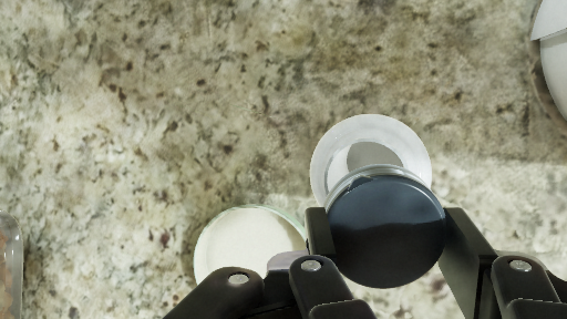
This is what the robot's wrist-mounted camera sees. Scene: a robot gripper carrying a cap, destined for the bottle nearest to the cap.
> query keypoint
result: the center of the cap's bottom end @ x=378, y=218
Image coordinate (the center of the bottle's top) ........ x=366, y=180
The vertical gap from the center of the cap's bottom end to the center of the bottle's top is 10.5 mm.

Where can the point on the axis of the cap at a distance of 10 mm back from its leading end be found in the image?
x=383, y=230

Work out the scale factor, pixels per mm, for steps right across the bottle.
2.7

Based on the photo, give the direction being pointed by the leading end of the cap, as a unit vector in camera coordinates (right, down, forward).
[0.03, -0.27, 0.96]

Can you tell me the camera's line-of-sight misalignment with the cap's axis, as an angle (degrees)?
24

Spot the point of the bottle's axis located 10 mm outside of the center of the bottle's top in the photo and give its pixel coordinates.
x=365, y=184

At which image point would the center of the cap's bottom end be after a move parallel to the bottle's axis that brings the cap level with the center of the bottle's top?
x=379, y=213

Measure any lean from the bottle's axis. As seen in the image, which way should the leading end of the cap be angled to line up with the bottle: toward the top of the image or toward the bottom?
bottom

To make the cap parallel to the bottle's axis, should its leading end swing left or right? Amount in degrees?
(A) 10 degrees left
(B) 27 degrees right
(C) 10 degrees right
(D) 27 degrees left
C

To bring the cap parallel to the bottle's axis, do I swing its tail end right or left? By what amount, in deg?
10 degrees left

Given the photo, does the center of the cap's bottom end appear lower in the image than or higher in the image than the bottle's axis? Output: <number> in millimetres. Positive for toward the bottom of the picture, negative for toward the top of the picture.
12

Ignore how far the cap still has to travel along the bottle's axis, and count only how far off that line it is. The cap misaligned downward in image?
Yes

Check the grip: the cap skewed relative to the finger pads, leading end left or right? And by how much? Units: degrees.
0 degrees
